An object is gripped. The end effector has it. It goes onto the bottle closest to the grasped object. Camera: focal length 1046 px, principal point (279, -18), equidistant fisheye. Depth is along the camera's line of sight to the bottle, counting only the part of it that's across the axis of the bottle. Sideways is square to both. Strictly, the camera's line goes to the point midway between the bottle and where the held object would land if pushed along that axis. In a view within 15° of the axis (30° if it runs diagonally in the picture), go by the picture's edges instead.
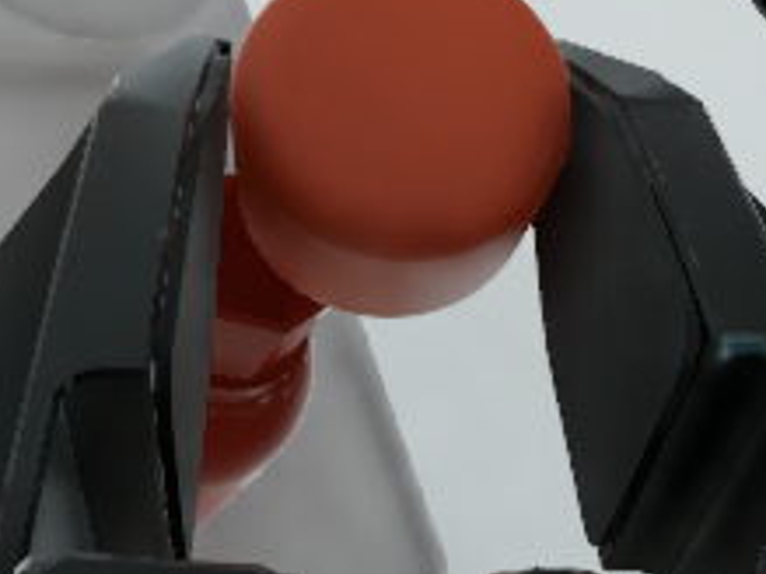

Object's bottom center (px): (386, 176)
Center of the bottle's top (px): (258, 249)
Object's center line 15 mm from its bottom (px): (400, 108)
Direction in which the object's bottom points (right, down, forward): [0.00, 0.57, 0.82]
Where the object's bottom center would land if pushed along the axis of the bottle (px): (264, 331)
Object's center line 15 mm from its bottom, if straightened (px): (454, 86)
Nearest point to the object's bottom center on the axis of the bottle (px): (369, 84)
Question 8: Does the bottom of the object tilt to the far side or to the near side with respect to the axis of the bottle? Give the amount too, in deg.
21° to the far side
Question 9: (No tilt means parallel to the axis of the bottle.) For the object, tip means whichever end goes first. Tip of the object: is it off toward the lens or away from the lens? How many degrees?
Away from the lens, 21°
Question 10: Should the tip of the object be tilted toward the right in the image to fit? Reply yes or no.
no
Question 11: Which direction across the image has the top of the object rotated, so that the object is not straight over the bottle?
Left
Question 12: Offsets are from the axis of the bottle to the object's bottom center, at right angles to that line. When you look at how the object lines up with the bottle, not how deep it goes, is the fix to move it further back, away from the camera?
Yes
